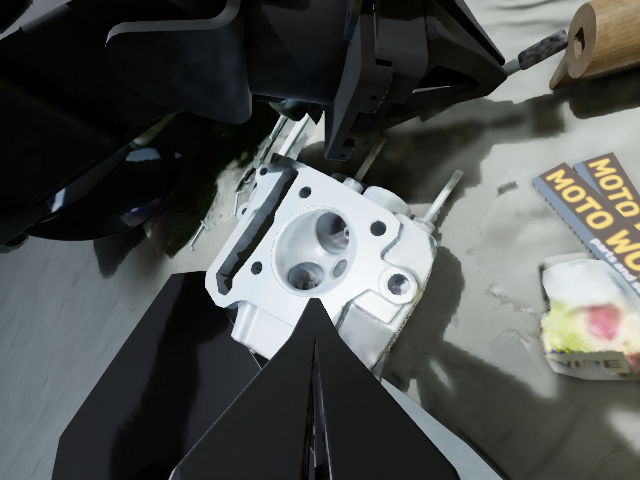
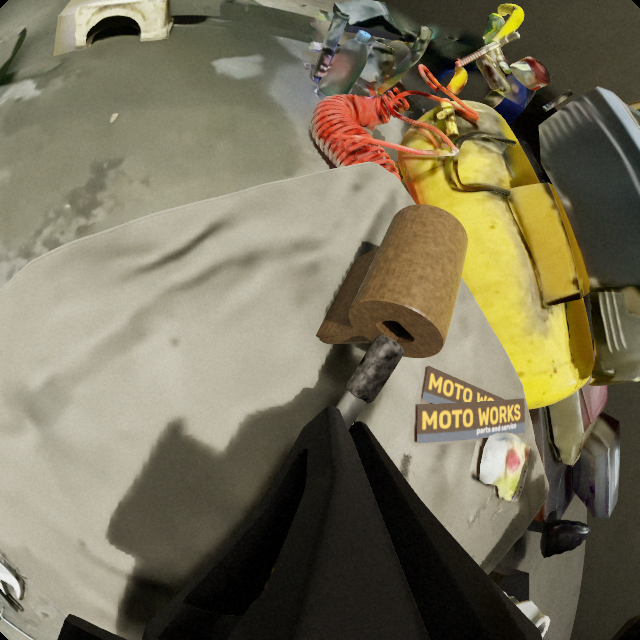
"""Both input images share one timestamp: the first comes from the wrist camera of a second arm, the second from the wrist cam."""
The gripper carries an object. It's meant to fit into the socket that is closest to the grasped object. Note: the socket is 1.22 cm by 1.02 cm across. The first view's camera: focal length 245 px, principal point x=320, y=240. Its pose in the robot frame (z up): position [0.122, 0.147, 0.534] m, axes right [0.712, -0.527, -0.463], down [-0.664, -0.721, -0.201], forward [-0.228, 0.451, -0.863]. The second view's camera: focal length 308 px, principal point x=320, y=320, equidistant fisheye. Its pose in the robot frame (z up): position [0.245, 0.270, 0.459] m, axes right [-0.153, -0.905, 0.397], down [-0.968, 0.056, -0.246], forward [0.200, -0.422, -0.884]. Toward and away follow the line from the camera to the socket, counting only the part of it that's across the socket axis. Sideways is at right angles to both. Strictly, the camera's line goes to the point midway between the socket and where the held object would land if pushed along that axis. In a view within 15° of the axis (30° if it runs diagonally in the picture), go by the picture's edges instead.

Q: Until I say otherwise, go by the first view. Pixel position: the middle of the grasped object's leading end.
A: x=567, y=36
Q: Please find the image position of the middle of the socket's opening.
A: x=579, y=43
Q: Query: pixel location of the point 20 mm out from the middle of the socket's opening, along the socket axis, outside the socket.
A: x=530, y=59
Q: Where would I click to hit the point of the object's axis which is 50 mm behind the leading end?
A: x=462, y=94
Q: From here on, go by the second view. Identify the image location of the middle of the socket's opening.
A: x=394, y=332
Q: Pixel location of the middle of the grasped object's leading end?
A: x=393, y=340
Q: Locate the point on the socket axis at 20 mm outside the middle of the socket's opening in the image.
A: x=372, y=387
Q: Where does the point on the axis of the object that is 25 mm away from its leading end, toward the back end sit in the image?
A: x=347, y=410
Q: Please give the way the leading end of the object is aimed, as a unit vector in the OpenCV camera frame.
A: [0.55, -0.84, 0.05]
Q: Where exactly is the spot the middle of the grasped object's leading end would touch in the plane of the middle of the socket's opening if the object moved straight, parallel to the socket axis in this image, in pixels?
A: x=399, y=325
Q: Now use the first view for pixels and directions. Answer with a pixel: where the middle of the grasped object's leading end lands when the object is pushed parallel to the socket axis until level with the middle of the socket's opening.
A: x=582, y=31
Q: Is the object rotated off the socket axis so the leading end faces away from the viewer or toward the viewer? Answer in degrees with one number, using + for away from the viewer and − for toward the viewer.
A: -17.2
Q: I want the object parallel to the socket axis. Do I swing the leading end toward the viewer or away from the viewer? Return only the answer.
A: Away
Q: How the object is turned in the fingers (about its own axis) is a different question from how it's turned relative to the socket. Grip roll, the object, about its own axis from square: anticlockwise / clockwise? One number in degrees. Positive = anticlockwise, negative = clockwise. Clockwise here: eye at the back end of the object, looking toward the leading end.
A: -13.6
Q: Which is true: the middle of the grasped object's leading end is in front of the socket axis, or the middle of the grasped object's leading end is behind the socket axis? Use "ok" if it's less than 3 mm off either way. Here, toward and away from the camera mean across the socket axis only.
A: ok
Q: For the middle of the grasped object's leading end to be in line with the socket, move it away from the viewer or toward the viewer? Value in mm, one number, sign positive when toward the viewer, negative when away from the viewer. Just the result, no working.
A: -2
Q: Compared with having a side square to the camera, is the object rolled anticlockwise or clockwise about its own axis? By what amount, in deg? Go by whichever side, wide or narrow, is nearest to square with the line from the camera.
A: Anticlockwise, 24.9°
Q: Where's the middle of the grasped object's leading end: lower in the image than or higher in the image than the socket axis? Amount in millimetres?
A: Higher, 5 mm
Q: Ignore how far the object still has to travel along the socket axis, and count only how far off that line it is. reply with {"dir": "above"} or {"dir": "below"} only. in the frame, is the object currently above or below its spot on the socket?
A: {"dir": "above"}
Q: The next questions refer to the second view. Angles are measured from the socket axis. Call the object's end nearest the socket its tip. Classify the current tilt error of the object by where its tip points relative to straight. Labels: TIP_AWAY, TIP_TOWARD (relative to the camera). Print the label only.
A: TIP_TOWARD
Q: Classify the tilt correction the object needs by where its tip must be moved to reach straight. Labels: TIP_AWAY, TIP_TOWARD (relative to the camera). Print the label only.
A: TIP_AWAY
